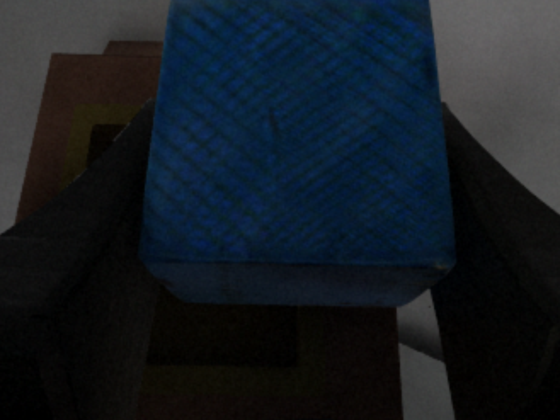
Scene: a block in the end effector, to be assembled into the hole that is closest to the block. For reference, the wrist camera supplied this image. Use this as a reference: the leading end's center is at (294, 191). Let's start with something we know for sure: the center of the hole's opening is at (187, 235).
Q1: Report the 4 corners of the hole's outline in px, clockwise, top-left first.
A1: (92, 123), (301, 128), (299, 367), (51, 363)
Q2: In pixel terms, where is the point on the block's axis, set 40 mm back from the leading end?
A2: (296, 129)
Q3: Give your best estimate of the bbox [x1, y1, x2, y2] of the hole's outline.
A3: [51, 123, 301, 367]
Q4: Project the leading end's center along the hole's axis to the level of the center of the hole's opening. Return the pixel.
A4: (294, 194)
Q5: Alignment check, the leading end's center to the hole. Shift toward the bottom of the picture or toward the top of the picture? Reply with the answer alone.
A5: down
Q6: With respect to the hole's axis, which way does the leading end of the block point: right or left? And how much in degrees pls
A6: right, 1°
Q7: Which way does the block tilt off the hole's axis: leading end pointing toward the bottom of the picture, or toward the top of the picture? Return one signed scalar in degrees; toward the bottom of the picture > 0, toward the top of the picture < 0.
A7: 0
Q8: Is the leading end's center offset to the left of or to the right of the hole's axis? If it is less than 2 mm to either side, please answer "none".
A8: right
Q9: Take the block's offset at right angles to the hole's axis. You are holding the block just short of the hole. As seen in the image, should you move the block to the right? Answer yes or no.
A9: No
